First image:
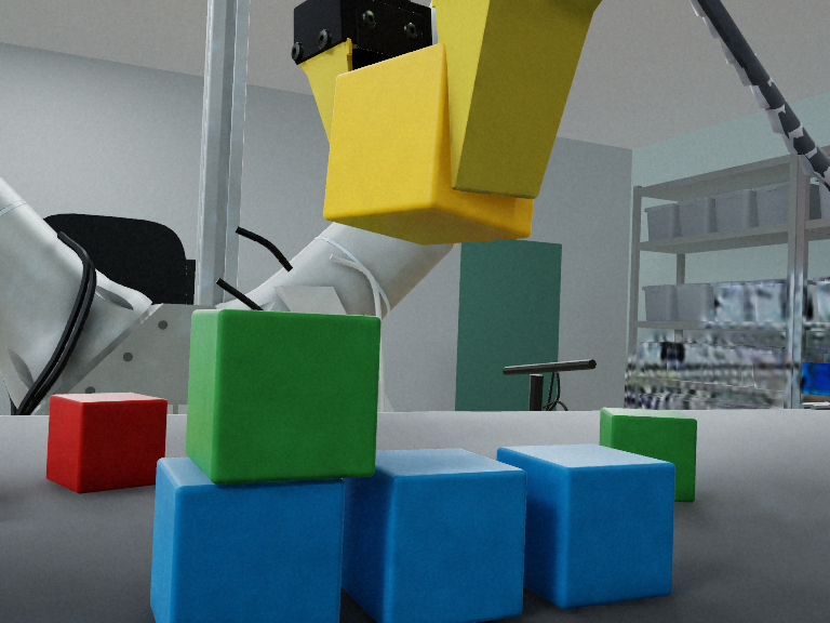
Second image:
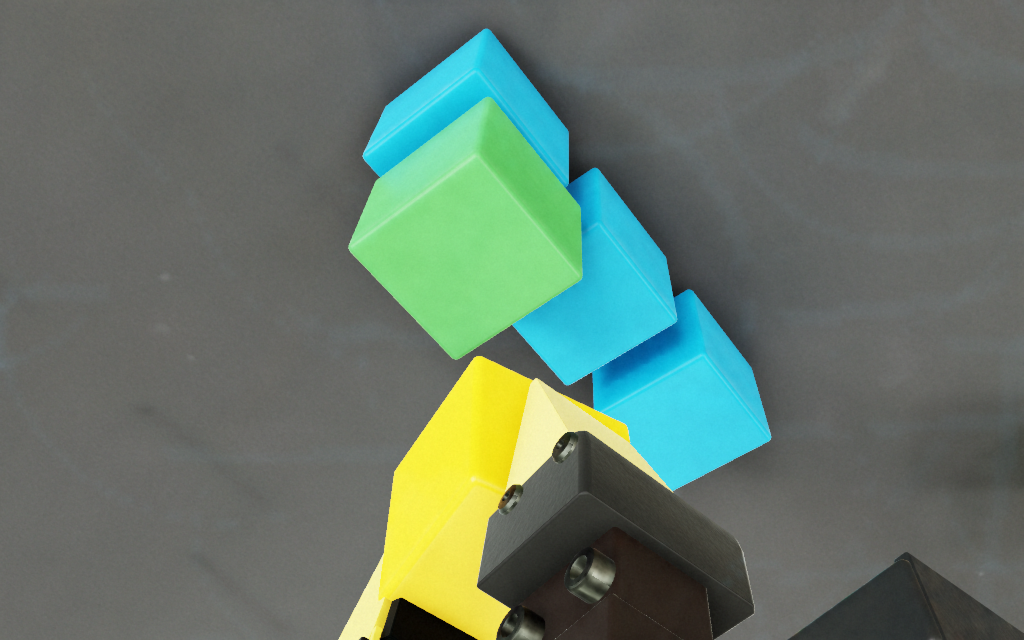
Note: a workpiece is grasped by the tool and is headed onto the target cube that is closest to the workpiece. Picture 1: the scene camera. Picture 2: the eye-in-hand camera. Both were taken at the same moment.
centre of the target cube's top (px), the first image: (431, 460)
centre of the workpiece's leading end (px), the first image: (426, 229)
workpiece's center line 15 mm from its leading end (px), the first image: (433, 155)
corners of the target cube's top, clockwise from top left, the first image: (341, 451), (460, 447), (530, 470), (393, 476)
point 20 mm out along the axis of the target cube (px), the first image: (435, 366)
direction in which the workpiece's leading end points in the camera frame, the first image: [-0.09, 0.99, -0.08]
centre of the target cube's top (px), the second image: (582, 309)
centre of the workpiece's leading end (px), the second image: (509, 447)
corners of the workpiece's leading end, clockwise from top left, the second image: (476, 350), (629, 423), (537, 532), (392, 471)
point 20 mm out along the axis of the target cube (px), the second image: (583, 361)
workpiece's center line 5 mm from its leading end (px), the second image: (509, 467)
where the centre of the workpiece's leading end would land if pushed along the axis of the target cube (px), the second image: (520, 307)
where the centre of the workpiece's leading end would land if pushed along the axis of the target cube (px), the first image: (417, 470)
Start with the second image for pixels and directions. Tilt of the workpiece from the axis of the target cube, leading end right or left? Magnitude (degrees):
3° left
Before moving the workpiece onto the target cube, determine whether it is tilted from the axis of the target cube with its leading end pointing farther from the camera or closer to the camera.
closer
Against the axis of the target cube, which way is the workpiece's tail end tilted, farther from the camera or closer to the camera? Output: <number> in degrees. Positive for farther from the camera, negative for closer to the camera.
2
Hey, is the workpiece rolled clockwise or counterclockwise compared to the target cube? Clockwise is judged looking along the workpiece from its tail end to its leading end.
counterclockwise
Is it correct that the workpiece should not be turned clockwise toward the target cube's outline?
No
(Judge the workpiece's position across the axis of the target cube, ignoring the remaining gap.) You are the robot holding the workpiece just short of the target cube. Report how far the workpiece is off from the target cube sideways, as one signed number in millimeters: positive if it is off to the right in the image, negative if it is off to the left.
-13.2 mm
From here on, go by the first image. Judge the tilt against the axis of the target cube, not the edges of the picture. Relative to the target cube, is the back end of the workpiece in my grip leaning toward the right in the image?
Yes
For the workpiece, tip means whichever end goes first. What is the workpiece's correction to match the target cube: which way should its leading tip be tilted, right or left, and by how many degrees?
Right, 3 degrees
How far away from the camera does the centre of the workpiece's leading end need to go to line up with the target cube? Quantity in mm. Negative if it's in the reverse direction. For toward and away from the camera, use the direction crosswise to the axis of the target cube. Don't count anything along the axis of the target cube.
12.9
